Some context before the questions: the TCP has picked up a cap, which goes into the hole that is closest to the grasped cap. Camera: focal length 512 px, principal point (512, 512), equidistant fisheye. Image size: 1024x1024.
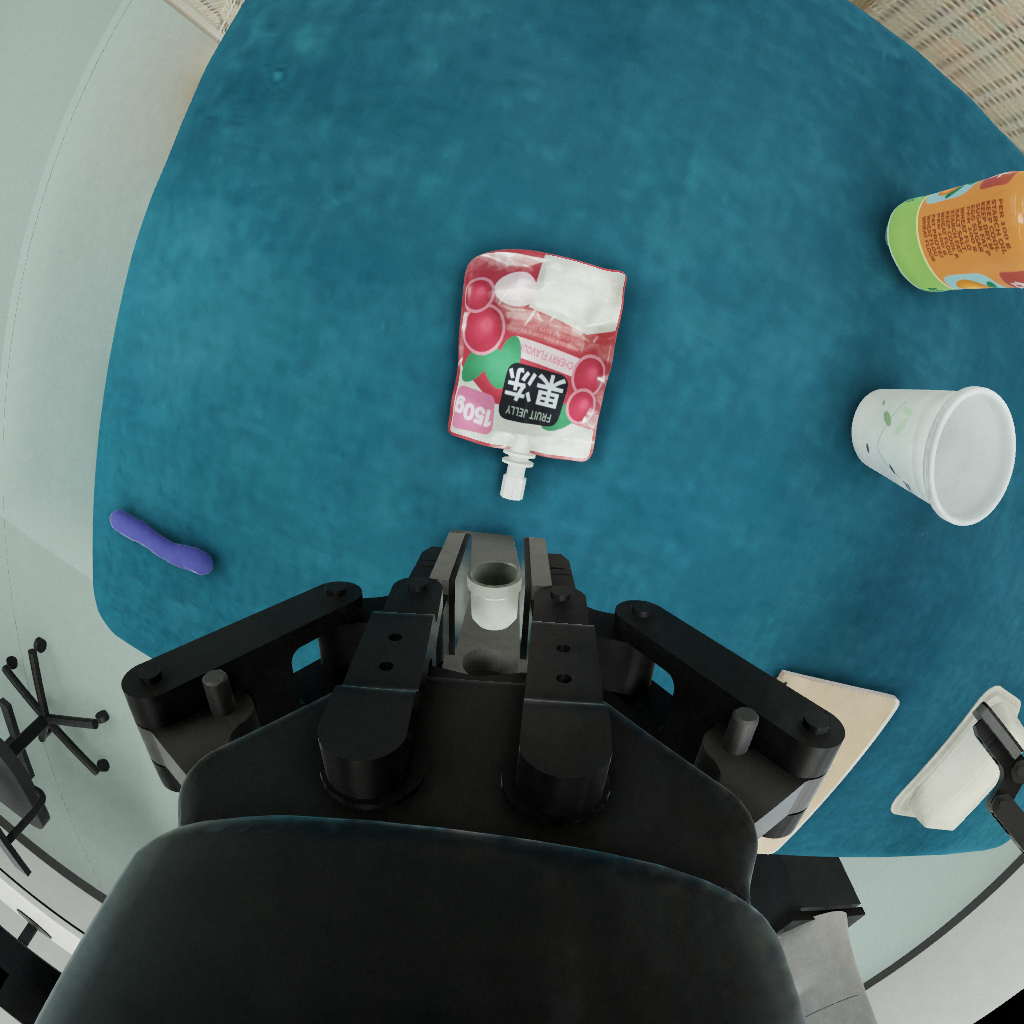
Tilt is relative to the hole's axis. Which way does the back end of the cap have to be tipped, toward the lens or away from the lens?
Away from the lens

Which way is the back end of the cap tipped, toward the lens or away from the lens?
Toward the lens

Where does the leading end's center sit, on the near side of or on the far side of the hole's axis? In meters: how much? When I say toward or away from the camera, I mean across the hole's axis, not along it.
Near side, 0.011 m

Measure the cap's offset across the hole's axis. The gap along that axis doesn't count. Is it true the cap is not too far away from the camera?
Yes

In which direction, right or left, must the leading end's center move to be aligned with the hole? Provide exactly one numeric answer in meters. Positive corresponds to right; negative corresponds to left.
0.001

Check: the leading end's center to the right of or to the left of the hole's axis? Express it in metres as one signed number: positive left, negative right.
0.001

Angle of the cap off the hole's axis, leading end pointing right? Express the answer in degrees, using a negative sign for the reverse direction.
6
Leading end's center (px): (494, 619)
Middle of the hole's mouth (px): (490, 664)
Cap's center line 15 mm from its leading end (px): (494, 578)
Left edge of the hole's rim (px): (461, 660)
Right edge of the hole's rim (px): (519, 669)
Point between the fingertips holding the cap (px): (494, 573)
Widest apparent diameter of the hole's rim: 57 px
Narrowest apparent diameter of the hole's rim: 33 px
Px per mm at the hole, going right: 2.8
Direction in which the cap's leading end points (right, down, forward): [-0.03, 0.92, 0.38]
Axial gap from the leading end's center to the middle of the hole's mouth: 0.026 m
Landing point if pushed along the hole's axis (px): (484, 683)
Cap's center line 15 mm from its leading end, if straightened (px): (500, 577)
